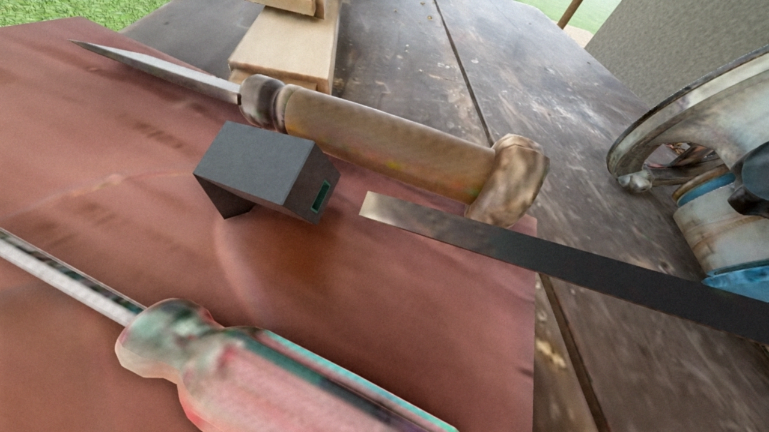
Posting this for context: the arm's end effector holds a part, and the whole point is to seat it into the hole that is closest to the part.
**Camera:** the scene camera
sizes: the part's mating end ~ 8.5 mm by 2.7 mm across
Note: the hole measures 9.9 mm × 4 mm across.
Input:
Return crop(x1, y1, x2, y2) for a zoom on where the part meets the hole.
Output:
crop(270, 120, 450, 300)
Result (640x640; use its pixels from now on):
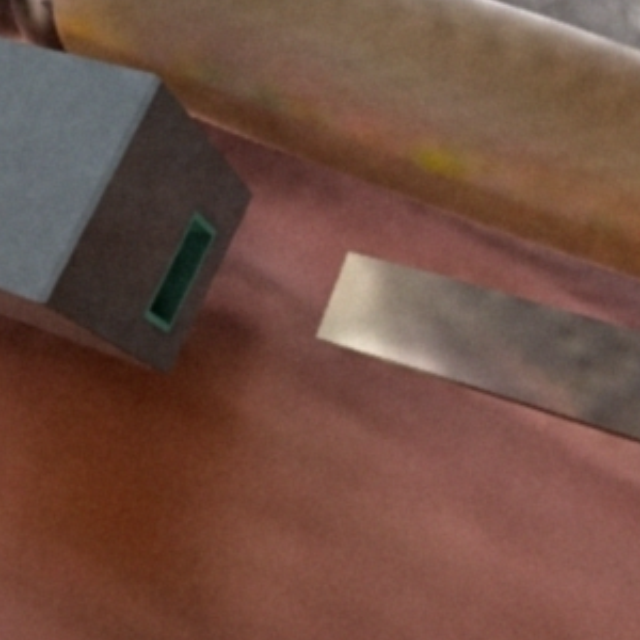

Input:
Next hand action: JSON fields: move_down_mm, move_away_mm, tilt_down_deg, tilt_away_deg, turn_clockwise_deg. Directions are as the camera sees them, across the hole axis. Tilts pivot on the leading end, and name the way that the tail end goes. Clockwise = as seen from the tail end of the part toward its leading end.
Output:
{"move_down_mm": 2.3, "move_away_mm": -0.8, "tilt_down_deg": 1, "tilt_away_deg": -2, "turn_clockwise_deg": 4}

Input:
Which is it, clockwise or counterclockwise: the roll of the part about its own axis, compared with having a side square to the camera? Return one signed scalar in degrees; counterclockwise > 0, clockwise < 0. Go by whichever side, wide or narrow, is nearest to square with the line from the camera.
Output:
-11
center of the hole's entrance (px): (181, 272)
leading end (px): (333, 294)
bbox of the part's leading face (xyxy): [315, 251, 350, 339]
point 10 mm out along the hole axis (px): (269, 300)
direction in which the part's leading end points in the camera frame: [-0.92, -0.29, 0.28]
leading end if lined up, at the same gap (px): (322, 317)
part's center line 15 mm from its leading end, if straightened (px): (485, 342)
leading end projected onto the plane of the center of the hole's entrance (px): (193, 251)
